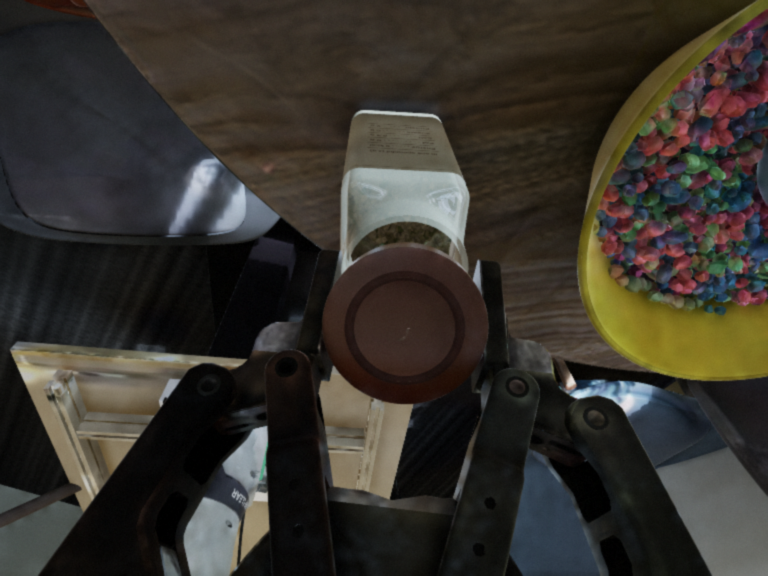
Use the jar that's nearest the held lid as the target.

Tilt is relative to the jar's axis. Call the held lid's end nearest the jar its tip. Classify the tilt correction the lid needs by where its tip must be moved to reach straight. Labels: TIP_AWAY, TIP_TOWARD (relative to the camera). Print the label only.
TIP_TOWARD
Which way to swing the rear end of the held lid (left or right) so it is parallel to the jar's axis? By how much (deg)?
2 degrees right
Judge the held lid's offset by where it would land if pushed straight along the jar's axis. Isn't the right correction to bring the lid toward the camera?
Yes
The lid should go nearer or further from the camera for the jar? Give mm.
Nearer, 7.9 mm.
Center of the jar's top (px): [404, 272]
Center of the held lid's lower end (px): [404, 316]
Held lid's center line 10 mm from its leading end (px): [404, 327]
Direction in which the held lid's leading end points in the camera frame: [0.06, -0.22, 0.97]
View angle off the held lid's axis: 17 degrees
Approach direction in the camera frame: [-0.01, -0.58, 0.81]
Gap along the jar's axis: 11.3 mm
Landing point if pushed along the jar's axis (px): [403, 293]
